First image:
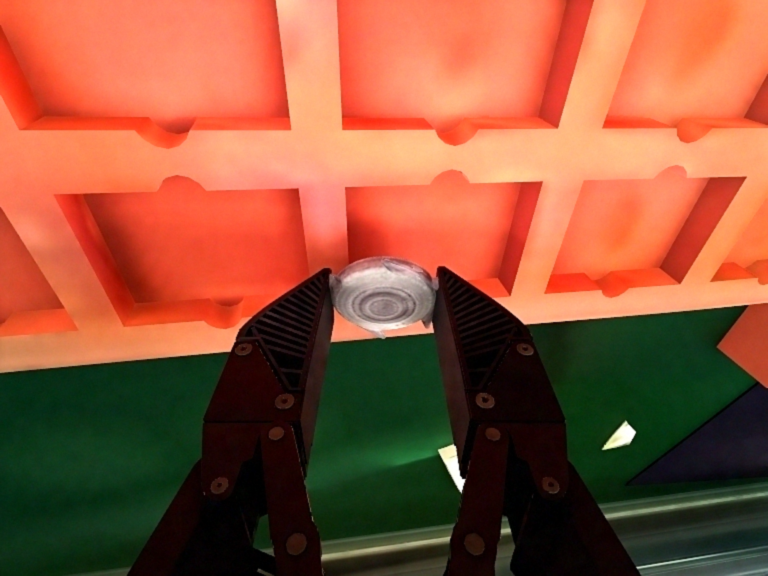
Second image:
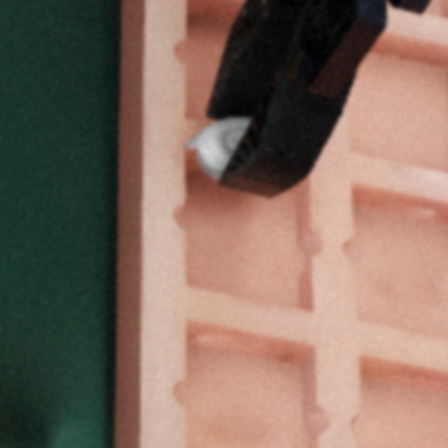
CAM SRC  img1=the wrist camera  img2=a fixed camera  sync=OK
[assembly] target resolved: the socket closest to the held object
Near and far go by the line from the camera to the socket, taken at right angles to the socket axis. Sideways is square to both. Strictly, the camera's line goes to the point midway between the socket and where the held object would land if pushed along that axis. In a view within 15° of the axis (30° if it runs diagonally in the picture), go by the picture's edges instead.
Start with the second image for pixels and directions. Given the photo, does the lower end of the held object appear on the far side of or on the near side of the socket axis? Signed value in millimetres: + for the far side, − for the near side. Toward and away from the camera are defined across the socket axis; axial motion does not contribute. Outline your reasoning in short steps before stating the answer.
The second image: leading end at (241, 159), socket at (248, 228)
The first image: leading end at (383, 287), socket at (439, 248)
Let g be the gap along the axis, d the offset away from the second image's camera, and s the offset to the right in the second image
s ≈ -18.8 mm
In the second image it looks 24.8 mm out along the axis: 0.69 g + 0.72 d + 0.01 s = 24.8
In the first image it looks 3.2 mm out along the axis: 0.59 g - 0.66 d - 0.46 s = 3.2
Solving: g = 14.3 mm, d = 21.0 mm
Answer: 21.0

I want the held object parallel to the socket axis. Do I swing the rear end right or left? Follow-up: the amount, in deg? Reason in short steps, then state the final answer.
Leading end at (241, 159)
10 mm back along its center line: (244, 143)
If it were straight, that would be at (250, 146)
The difference has a component of 6.8 px left
At about 2.23 px/mm, that's 6.8 / 2.23 = 3.0 mm
Its rear end leans asin(3.0 / 10) = 17° that way, so its leading end points right
Answer: 17° right
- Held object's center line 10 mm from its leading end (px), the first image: (383, 307)
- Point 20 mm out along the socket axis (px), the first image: (453, 274)
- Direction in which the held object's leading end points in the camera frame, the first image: [0.00, -0.79, 0.61]
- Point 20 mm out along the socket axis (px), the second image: (264, 202)
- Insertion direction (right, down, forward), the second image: [-0.37, 0.58, 0.72]
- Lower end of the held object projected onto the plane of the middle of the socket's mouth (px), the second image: (230, 178)
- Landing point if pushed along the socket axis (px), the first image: (378, 268)
